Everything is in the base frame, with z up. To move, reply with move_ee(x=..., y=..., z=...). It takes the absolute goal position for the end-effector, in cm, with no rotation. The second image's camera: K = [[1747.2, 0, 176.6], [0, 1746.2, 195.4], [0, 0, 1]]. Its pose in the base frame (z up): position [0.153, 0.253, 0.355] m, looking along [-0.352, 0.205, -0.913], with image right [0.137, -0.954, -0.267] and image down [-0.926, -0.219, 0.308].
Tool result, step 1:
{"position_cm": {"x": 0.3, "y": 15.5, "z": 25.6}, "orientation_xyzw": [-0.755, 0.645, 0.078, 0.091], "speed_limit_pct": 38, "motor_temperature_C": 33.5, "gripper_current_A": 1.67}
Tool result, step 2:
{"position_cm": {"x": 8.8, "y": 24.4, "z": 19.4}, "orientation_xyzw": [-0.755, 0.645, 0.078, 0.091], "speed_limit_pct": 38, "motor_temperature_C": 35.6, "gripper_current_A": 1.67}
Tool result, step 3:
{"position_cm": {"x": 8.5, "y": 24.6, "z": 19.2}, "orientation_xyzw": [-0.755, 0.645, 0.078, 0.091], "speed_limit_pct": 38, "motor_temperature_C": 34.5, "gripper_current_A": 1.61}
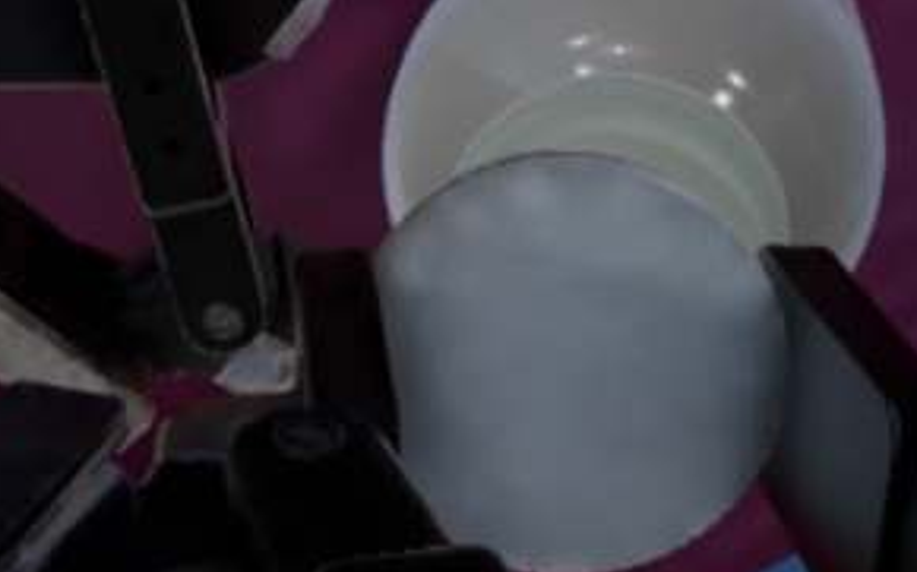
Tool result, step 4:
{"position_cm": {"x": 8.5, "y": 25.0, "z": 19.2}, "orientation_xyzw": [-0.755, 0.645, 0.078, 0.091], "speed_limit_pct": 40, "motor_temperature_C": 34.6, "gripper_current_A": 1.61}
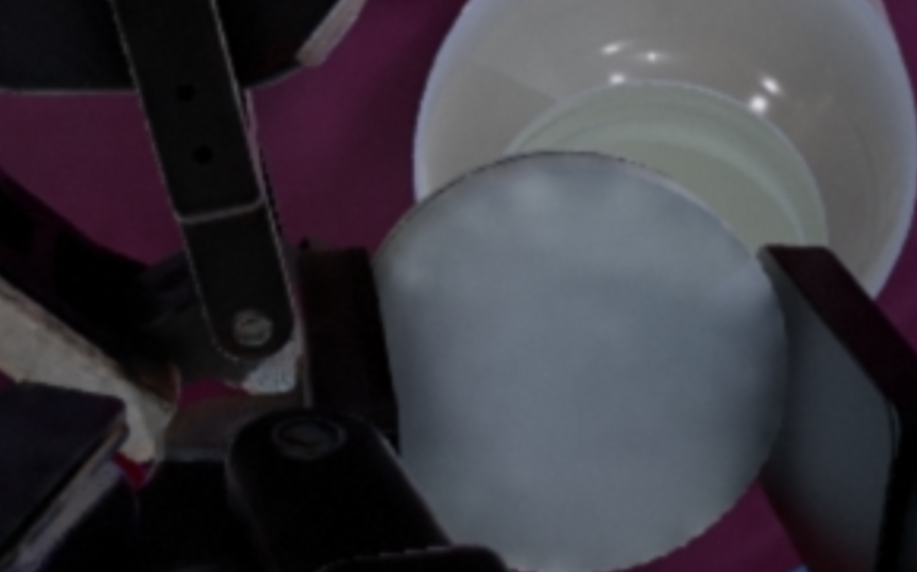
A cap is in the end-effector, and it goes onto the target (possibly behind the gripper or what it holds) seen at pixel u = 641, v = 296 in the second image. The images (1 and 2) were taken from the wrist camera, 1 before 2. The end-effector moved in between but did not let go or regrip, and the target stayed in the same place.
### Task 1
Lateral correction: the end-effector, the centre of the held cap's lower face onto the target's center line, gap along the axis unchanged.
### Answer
move_ee(x=8.3, y=24.2, z=19.2)
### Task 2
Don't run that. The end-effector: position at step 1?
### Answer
{"x": 0.3, "y": 15.5, "z": 25.6}
